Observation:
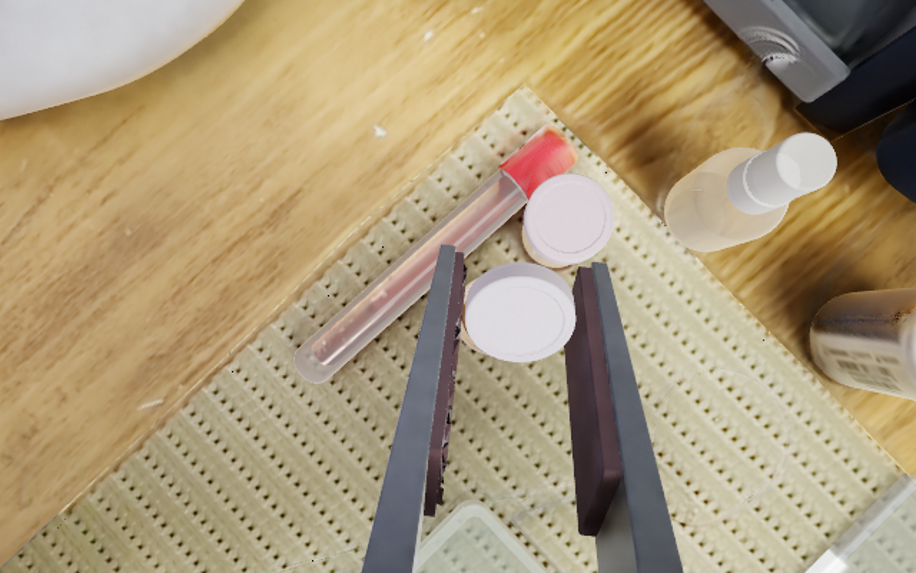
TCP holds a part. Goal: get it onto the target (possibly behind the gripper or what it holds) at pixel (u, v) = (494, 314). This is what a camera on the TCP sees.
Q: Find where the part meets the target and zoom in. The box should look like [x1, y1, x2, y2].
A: [400, 210, 590, 400]
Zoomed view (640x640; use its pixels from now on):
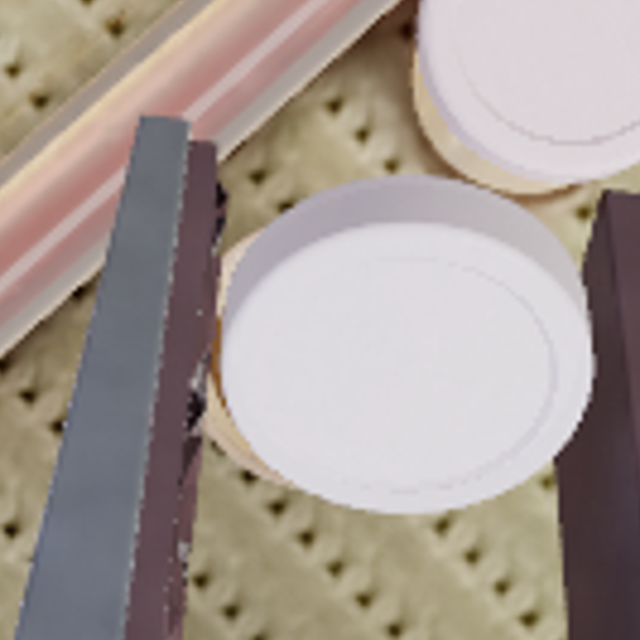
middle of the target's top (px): x=318, y=352
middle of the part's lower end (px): x=404, y=324
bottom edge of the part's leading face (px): x=403, y=461
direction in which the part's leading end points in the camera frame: [0.06, -0.59, 0.81]
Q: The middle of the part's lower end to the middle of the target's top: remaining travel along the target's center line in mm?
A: Unclear when looking along the axis: probably 17 to 35 mm. A side view would help.
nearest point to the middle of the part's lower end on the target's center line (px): x=327, y=346
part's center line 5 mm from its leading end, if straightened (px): x=409, y=322
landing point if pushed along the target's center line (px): x=382, y=334
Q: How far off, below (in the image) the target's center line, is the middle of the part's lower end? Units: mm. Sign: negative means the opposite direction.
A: -1.4
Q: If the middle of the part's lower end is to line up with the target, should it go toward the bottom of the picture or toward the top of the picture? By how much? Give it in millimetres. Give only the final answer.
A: 1.4 mm down
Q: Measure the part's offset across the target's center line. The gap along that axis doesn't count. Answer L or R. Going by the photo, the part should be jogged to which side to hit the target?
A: L
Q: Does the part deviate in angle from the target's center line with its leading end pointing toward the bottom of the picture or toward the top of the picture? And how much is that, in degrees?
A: 39.5° up
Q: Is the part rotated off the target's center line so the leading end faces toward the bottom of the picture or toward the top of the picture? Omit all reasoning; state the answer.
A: up
